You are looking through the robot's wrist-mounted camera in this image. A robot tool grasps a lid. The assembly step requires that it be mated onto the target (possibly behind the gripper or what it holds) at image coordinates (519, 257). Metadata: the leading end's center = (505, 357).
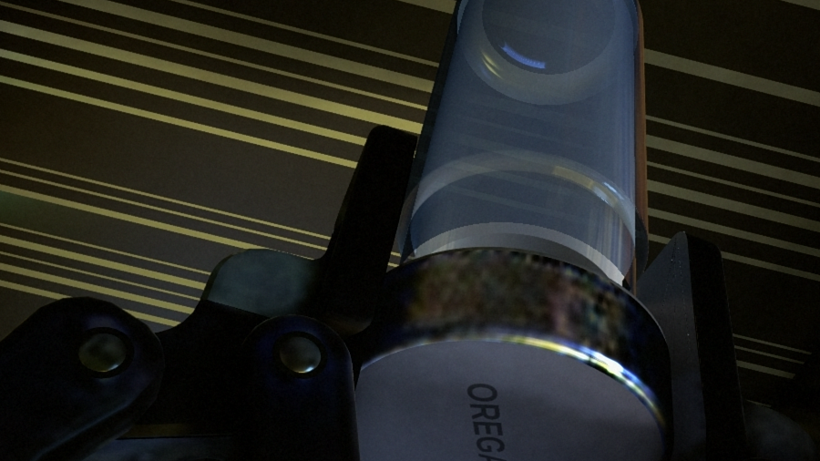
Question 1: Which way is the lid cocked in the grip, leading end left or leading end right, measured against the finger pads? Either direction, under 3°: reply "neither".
neither
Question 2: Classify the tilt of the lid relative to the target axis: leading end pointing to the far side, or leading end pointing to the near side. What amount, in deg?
Near side, 1°
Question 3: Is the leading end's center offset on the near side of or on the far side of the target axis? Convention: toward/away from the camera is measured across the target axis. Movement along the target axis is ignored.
Near side
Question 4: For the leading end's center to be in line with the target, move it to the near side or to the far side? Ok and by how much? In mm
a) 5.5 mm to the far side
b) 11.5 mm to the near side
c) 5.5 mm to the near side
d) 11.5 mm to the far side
d
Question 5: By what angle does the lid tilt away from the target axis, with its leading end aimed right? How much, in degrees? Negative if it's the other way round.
0
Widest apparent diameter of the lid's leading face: 324 px
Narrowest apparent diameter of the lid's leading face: 199 px
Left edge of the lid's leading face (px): (346, 337)
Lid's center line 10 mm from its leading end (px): (498, 419)
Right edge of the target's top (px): (643, 272)
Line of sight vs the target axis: 46°
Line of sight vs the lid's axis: 53°
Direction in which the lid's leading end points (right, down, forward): [0.12, -0.67, 0.73]
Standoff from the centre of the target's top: 30.4 mm
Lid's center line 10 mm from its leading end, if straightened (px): (497, 418)
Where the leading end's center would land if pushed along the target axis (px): (523, 208)
